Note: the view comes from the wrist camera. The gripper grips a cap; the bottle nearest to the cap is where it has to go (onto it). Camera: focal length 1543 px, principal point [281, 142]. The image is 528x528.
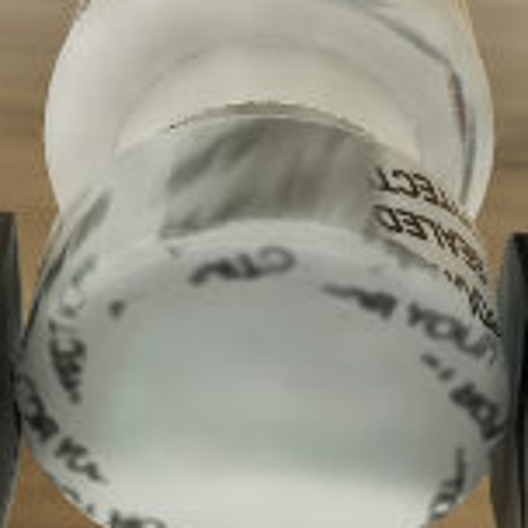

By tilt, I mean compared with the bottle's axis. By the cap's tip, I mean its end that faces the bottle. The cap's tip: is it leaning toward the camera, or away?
toward
